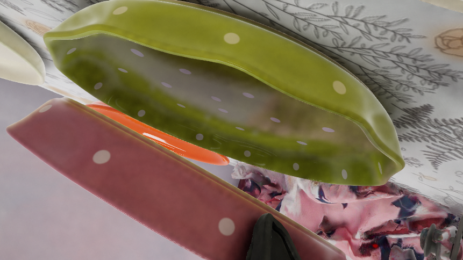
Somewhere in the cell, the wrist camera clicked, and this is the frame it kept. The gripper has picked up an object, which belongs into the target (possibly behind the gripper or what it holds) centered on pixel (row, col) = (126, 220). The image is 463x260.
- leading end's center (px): (205, 176)
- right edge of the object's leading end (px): (336, 249)
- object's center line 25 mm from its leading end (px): (184, 215)
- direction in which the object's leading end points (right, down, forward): [0.48, -0.87, 0.11]
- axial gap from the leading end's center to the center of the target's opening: 30.0 mm
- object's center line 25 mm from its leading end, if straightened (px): (190, 218)
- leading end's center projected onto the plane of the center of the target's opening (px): (223, 128)
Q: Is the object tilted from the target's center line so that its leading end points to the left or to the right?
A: right
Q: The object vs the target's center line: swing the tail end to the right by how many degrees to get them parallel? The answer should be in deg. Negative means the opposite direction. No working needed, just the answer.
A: 9
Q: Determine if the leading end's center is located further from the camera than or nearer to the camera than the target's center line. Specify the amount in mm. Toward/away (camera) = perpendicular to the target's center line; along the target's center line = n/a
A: Hard to tell from this view: somewhere between 7.0 mm nearer and 5.0 mm further. A closer look or another angle would help.
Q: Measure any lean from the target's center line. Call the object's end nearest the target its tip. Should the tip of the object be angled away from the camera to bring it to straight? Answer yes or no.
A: yes
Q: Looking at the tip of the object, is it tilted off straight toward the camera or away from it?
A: Toward
